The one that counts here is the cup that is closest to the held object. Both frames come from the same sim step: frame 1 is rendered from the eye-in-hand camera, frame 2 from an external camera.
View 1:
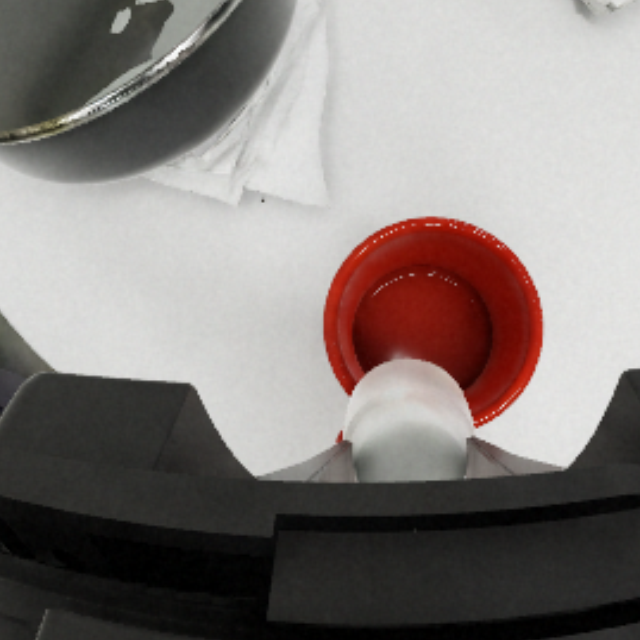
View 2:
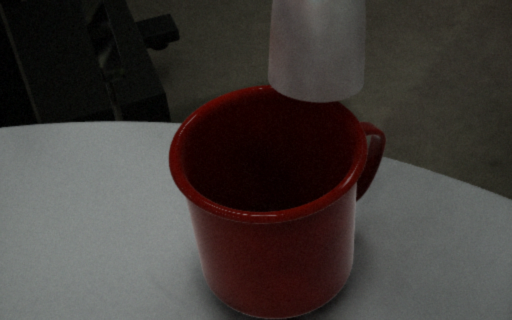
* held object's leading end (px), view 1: (407, 415)
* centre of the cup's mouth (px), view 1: (436, 324)
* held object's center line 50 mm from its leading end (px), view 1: (410, 465)
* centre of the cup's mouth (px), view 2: (266, 145)
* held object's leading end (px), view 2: (315, 80)
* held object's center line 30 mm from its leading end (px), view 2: (319, 21)
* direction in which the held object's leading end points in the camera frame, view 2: [-0.02, 0.85, 0.53]
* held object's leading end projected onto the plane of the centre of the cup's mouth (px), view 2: (316, 102)
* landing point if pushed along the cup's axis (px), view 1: (406, 412)

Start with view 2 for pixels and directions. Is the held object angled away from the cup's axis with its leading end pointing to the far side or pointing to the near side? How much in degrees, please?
near side, 11°

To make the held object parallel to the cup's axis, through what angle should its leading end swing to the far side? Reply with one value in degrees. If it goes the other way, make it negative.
11

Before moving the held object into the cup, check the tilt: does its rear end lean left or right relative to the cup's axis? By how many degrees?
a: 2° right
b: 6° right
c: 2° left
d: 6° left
b

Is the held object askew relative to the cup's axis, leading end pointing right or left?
left

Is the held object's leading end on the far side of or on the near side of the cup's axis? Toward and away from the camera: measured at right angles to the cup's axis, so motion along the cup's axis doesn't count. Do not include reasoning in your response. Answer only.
far side

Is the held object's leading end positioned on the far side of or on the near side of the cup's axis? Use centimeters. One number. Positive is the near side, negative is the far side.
-2.88

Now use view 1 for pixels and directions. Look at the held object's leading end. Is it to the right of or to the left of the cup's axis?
left

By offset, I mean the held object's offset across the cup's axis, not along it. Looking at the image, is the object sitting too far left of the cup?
Yes
